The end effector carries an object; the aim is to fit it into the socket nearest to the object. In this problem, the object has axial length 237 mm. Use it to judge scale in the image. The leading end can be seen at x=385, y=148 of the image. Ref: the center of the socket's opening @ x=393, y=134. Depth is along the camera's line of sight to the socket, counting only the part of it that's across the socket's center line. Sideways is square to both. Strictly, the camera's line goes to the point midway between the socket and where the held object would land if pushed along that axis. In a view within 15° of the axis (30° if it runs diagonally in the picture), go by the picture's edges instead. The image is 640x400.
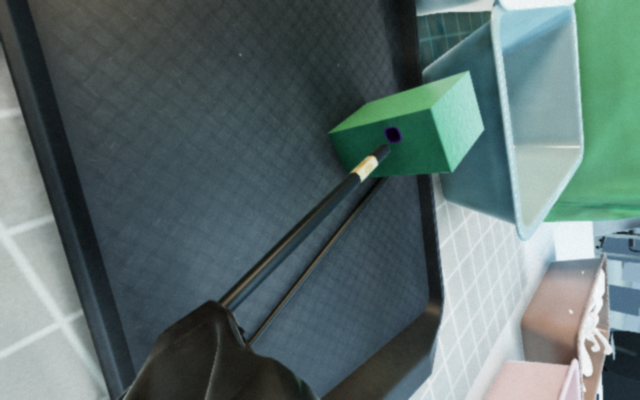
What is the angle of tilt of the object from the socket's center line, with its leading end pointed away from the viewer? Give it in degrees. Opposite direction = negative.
+6
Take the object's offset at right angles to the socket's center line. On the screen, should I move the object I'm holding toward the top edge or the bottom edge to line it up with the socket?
top
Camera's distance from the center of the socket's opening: 20.5 cm
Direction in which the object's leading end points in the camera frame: [0.59, -0.56, 0.58]
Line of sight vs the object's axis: 38°
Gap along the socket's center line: 14 mm
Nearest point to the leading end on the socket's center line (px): x=381, y=145
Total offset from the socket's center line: 3 mm
